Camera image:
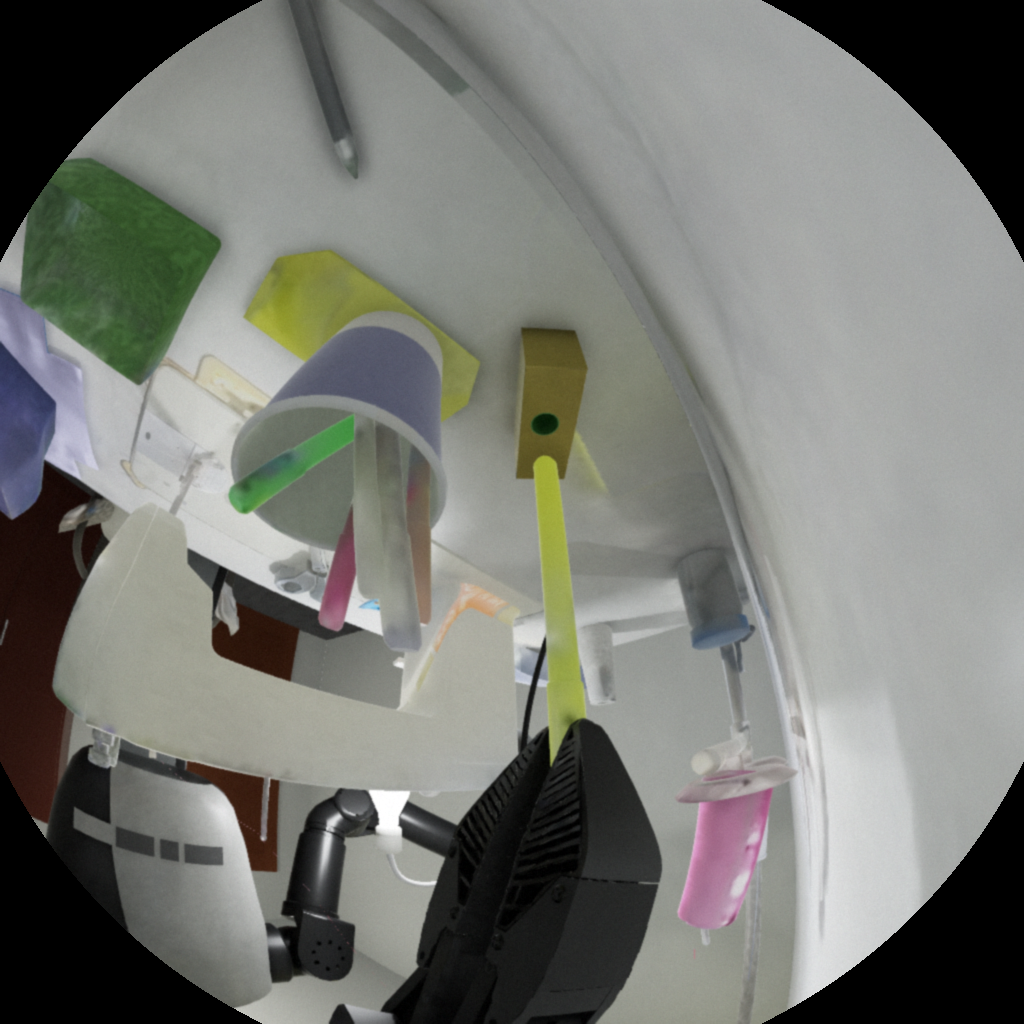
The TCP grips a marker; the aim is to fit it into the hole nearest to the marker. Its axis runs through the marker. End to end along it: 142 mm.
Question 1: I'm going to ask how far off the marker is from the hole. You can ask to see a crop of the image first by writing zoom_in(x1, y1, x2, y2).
zoom_in(470, 410, 610, 550)
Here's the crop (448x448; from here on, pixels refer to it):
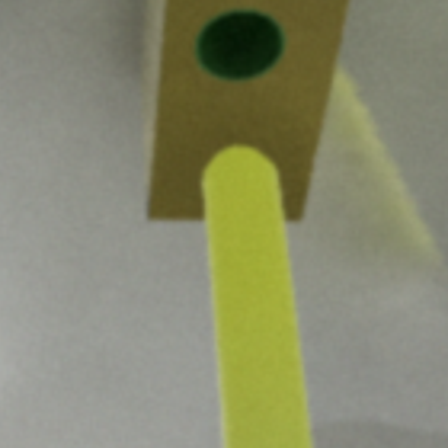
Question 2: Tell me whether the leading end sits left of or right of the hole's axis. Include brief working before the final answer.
Leading end at (237, 163), hole at (240, 45)
Gap along the axis ≈ 21.2 mm
Pushed straight in, it lands at (226, 67)
Its miss has a component of 15.9 px left
Scale that way ≈ 6.36 px/mm
Offset = 15.9 / 6.36 = 2.5 mm
Answer: left
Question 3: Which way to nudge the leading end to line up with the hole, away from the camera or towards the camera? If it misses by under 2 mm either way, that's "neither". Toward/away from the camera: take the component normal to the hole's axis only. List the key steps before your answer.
Leading end at (237, 163), hole at (240, 45)
Gap along the axis ≈ 21.2 mm
Pushed straight in, it lands at (226, 67)
Its miss has a component of 20.0 px away from the camera
Scale that way ≈ 4.74 px/mm
Offset = 20.0 / 4.74 = 4.2 mm
Answer: towards
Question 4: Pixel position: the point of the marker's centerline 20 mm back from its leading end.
(248, 268)
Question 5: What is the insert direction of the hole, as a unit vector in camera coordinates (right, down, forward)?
[-0.03, -0.80, 0.59]
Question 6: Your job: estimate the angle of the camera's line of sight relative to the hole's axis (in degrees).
41
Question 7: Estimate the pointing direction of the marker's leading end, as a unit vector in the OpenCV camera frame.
[-0.02, -0.80, 0.60]
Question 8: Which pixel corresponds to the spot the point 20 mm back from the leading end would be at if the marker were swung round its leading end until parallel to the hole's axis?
(249, 269)
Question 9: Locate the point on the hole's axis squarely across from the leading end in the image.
(252, 141)
